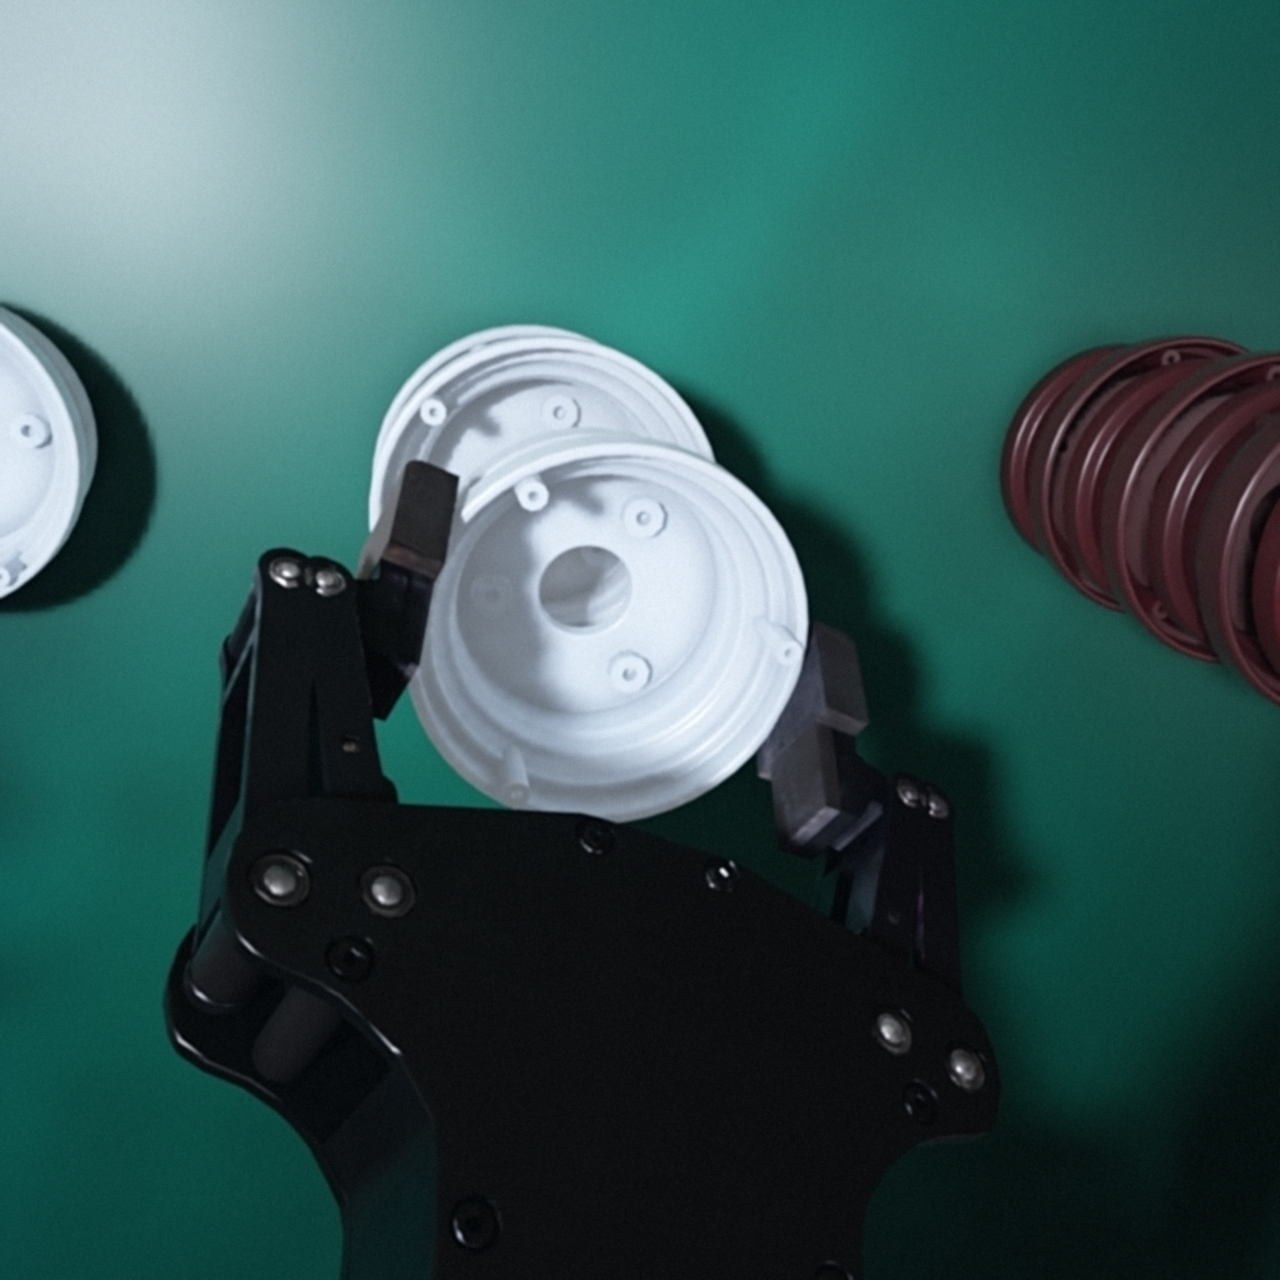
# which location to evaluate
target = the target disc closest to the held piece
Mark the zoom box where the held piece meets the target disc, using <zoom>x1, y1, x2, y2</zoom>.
<zoom>110, 220, 810, 920</zoom>
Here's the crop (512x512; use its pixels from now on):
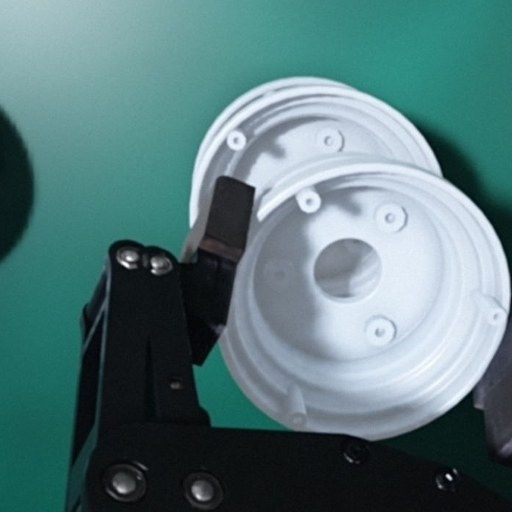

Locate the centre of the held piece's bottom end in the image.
(345, 266)

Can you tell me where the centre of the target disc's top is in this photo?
(321, 219)

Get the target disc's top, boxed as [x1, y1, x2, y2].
[188, 85, 448, 341]

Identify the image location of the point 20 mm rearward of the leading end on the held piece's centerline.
(361, 298)

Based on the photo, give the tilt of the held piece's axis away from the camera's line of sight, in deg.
21

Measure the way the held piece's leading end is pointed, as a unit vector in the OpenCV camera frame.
[-0.20, -0.37, 0.91]

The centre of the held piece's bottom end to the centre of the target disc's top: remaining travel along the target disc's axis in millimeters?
Can't tell exactly when looking along the axis: probably 0 to 20 mm. A look from the side would settle it.

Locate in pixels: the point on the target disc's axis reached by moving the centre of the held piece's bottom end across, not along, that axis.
(325, 226)

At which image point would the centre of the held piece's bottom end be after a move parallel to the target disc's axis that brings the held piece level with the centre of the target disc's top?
(341, 258)

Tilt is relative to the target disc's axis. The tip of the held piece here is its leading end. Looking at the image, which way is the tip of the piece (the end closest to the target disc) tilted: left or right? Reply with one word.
left

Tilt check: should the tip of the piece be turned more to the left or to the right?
right

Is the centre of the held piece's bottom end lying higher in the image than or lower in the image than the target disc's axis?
lower

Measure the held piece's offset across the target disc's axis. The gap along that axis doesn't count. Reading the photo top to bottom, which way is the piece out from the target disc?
Toward the bottom

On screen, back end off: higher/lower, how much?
Lower, 4°

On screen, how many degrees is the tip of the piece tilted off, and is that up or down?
4°, up
